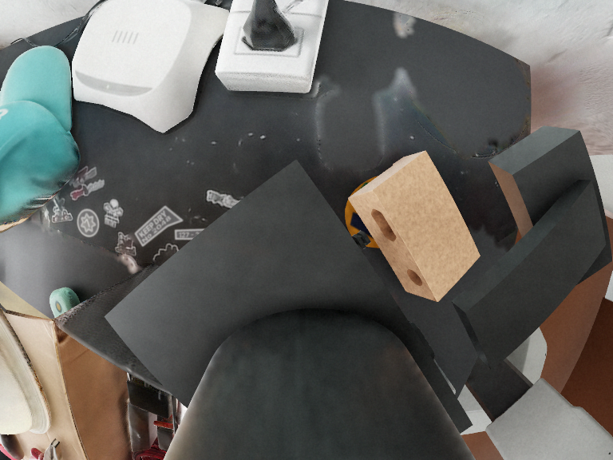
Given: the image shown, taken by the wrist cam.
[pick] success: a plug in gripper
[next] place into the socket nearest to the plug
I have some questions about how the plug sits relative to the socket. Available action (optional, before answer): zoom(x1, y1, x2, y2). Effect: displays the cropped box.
zoom(330, 170, 430, 270)
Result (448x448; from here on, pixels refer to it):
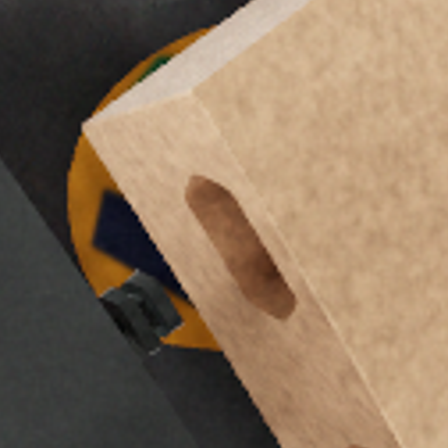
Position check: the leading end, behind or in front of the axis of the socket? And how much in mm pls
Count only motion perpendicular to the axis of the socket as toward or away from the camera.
2 mm in front
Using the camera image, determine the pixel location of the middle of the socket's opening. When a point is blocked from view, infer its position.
(239, 248)
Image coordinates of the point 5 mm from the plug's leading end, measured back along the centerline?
(130, 321)
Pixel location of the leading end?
(156, 300)
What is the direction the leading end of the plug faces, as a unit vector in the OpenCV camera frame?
[0.79, -0.58, 0.20]
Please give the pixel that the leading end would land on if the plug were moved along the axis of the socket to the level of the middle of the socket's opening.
(236, 235)
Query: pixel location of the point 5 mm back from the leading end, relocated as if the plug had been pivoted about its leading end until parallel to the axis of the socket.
(130, 321)
